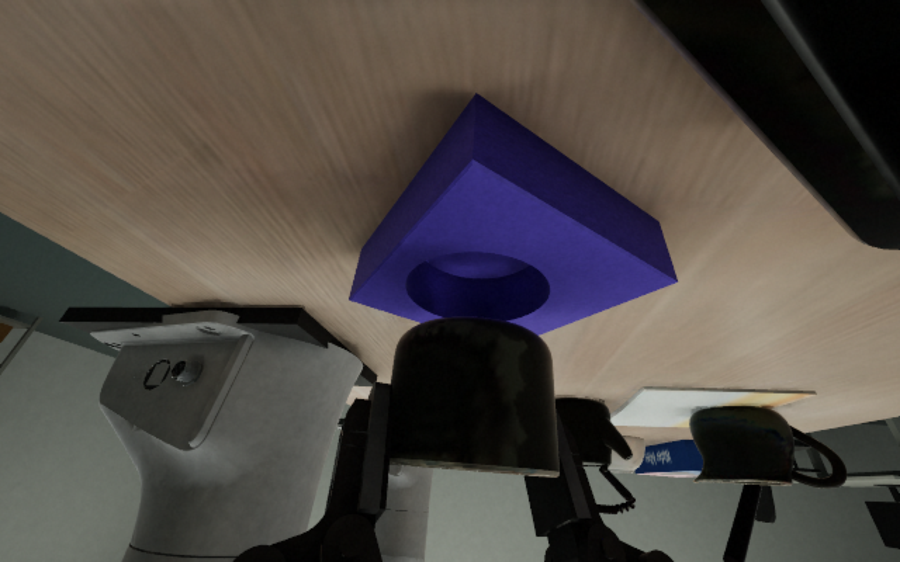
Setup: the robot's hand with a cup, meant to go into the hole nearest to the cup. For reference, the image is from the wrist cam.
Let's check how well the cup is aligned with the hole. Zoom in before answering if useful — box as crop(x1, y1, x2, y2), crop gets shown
crop(310, 50, 720, 460)
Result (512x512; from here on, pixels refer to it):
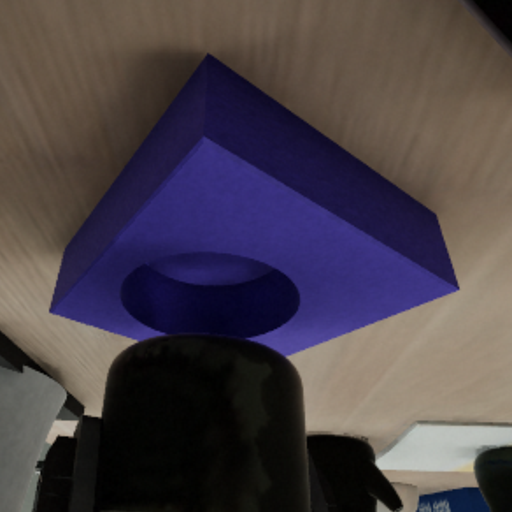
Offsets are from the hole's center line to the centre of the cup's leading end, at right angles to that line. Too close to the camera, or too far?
Too close.
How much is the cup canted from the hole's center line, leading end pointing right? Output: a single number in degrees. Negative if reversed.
0.0
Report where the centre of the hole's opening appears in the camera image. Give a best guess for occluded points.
(208, 304)
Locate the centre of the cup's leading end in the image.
(204, 363)
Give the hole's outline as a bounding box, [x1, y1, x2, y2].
[120, 252, 300, 341]
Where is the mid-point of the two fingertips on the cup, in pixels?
(190, 454)
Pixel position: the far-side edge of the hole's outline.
(206, 341)
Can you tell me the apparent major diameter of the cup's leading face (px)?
170 px
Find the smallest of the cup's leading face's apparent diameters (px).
58 px
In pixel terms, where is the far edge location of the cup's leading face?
(203, 387)
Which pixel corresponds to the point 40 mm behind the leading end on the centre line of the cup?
(198, 508)
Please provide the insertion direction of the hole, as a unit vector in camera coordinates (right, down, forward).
[0.07, -0.86, 0.51]
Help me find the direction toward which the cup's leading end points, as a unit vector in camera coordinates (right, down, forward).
[0.07, -0.87, 0.48]
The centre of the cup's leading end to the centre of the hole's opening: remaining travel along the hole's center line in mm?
23 mm
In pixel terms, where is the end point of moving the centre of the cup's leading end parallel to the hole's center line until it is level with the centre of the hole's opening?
(206, 298)
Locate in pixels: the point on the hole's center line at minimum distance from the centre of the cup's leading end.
(206, 368)
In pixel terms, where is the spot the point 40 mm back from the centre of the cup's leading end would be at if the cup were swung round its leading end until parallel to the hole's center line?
(198, 508)
